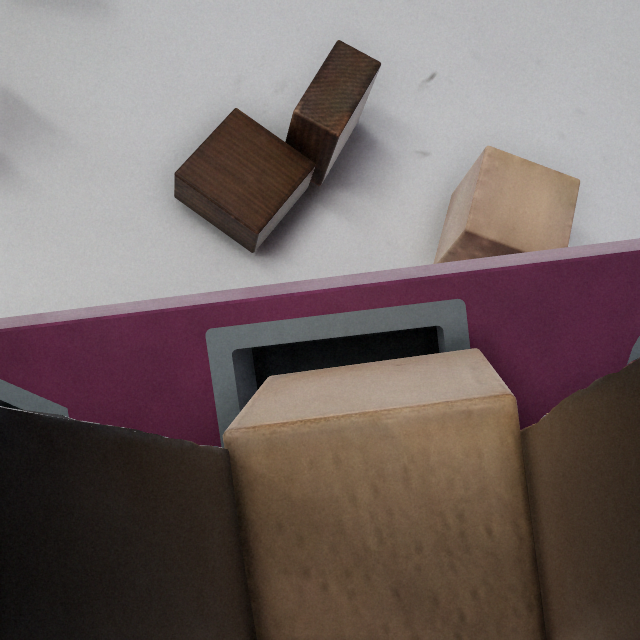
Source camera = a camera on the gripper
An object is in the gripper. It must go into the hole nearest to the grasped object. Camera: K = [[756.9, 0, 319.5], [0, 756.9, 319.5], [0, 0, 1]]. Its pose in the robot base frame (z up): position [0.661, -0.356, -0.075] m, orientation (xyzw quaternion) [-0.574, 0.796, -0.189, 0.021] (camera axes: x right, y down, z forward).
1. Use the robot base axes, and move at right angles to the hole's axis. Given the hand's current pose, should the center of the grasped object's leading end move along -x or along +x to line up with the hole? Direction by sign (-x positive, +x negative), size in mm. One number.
-3.9
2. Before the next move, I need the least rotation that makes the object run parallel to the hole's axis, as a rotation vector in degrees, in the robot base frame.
[1, 0, 0]
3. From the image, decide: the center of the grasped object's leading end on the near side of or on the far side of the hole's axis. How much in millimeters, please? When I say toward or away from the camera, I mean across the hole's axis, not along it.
Far side, 1.8 mm
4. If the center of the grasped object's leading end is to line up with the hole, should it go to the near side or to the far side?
Near side
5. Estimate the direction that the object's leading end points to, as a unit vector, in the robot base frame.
[0.33, -0.39, -0.86]
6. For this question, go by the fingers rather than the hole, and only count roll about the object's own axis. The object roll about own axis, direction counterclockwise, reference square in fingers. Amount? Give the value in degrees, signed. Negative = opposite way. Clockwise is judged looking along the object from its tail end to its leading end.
1
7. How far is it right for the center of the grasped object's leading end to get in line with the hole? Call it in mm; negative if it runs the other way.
-5.8
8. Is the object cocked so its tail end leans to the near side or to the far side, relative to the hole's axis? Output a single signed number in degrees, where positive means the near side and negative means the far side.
-1
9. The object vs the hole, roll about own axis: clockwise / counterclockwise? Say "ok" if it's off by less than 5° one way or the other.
ok
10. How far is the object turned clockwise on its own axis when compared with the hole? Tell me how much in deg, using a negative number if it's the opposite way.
-1
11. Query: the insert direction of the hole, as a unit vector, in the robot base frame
[0.32, -0.38, -0.87]
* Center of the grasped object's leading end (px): (386, 463)
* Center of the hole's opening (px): (348, 440)
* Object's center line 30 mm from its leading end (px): (386, 553)
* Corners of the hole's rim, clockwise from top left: (231, 349), (442, 324), (465, 530), (259, 549)
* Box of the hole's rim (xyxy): [231, 324, 465, 549]
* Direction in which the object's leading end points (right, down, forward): [0.09, -0.12, 0.99]
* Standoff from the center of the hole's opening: 4.6 mm
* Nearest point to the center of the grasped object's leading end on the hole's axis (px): (347, 448)
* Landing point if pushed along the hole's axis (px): (386, 454)
